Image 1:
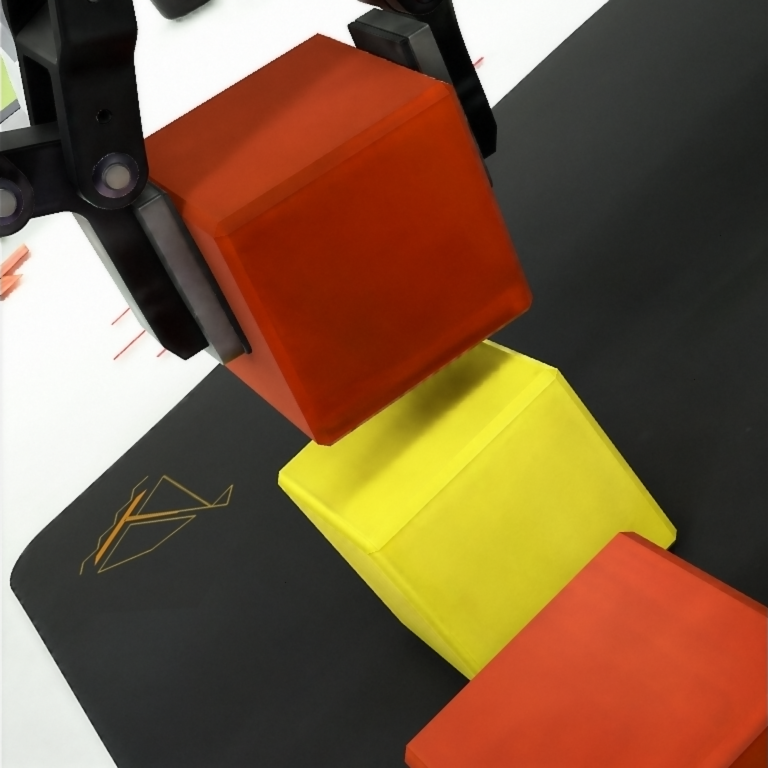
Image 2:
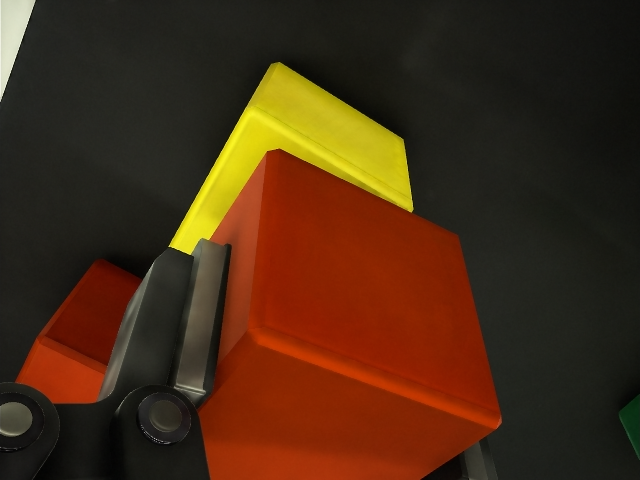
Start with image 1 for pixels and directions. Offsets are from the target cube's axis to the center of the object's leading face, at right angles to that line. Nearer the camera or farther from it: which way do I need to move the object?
Nearer the camera.
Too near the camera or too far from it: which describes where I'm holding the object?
Too far from it.
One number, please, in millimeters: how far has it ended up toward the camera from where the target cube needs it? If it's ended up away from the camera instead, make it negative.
-7 mm
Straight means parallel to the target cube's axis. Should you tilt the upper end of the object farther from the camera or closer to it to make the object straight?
farther
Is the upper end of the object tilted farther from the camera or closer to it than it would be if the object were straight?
closer
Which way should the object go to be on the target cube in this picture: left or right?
left
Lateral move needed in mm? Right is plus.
-6 mm
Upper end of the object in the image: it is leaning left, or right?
right
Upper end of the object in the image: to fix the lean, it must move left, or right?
left
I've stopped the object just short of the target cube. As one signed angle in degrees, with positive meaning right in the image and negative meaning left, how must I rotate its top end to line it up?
-12.0°
